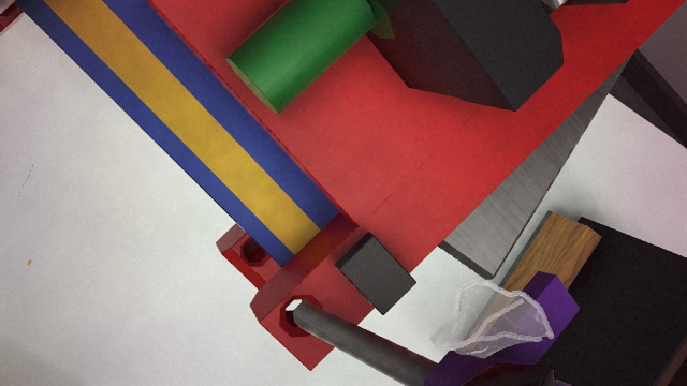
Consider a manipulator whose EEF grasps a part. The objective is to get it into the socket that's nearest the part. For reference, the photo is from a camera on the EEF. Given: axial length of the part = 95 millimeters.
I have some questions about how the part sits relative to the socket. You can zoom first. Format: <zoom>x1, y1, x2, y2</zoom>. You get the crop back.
<zoom>220, 266, 340, 386</zoom>
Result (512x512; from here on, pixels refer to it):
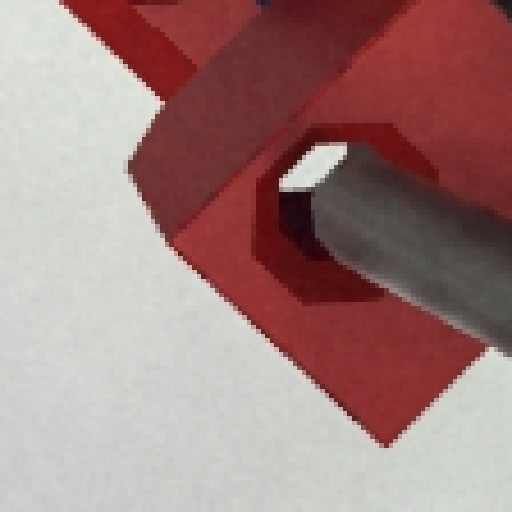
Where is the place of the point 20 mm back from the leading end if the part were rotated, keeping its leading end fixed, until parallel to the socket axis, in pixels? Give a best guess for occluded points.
(420, 325)
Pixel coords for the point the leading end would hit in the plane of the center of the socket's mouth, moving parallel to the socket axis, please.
(320, 183)
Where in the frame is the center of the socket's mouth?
(346, 213)
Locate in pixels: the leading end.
(328, 194)
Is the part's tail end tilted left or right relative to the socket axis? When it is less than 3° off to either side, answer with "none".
Right
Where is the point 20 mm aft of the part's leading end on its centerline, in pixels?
(479, 271)
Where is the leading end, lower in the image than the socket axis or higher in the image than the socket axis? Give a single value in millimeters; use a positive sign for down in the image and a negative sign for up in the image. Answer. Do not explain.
-2.1
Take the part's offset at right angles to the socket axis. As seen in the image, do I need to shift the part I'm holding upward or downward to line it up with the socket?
downward
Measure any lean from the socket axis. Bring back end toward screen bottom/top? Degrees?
Toward screen bottom, 7°
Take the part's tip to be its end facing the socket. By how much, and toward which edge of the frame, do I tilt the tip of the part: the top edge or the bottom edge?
7° toward the top edge
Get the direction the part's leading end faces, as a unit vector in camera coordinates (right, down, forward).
[-0.46, -0.07, 0.88]
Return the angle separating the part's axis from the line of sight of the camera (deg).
27°
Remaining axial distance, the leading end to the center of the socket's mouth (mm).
1.8 mm
